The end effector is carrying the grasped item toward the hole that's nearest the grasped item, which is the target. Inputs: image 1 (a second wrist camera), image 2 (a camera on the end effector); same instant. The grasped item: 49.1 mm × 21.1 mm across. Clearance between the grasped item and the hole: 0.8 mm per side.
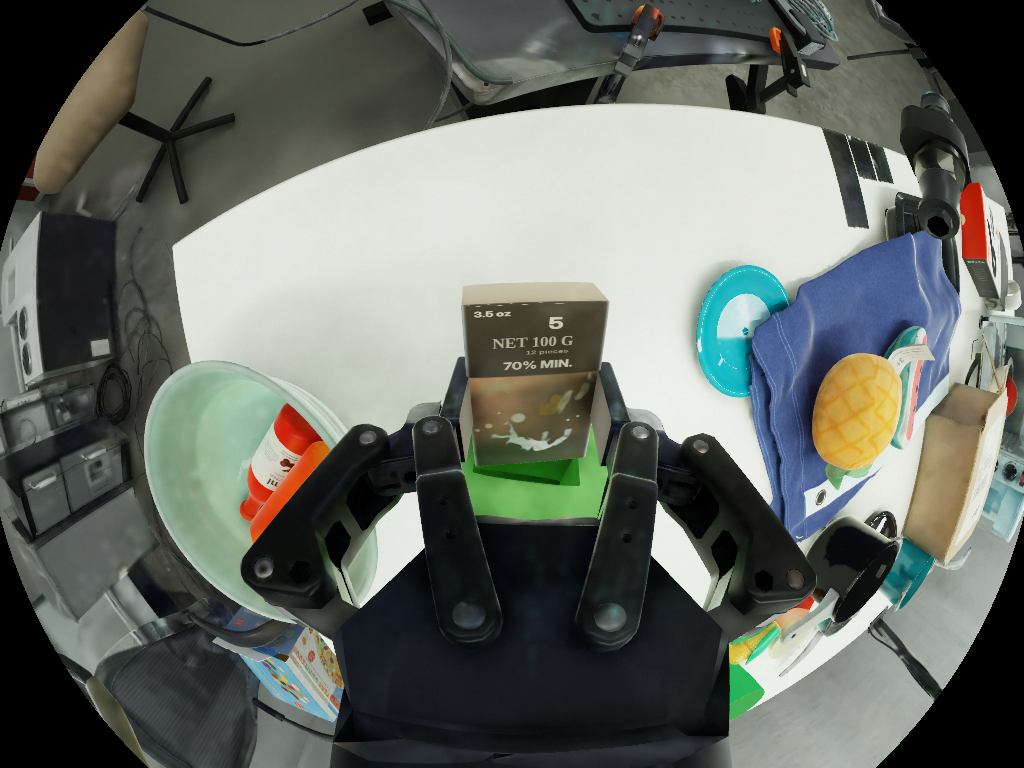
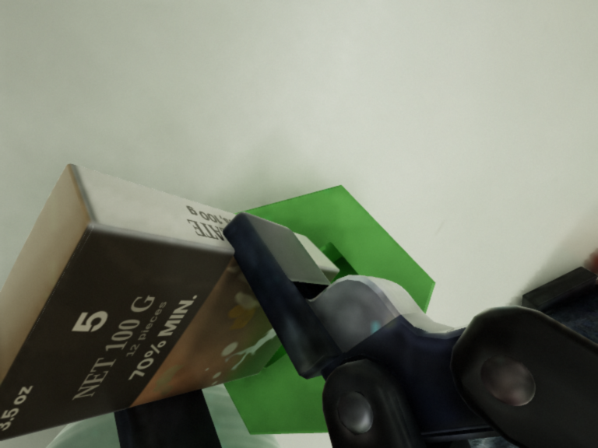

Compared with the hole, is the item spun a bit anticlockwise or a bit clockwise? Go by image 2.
anticlockwise

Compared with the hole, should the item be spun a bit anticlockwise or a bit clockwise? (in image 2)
clockwise

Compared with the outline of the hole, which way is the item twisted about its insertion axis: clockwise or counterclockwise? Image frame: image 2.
It's twisted counterclockwise.

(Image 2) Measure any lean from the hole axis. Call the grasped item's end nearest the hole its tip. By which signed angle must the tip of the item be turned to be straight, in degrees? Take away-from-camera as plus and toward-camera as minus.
+14°

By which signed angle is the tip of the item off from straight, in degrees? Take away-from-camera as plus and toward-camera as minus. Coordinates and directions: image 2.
-14°

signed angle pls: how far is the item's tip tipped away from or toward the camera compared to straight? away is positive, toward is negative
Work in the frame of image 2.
-14°

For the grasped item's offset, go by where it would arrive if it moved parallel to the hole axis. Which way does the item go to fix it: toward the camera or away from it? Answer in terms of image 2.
Toward the camera, 2.6 mm.

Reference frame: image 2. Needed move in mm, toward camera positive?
2.6 mm

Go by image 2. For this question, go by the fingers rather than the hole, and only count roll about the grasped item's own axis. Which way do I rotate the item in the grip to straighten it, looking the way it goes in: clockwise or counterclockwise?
clockwise

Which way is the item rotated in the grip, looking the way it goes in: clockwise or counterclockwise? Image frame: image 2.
counterclockwise

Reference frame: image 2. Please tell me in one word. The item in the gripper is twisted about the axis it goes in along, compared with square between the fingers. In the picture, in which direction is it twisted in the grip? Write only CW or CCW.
CCW
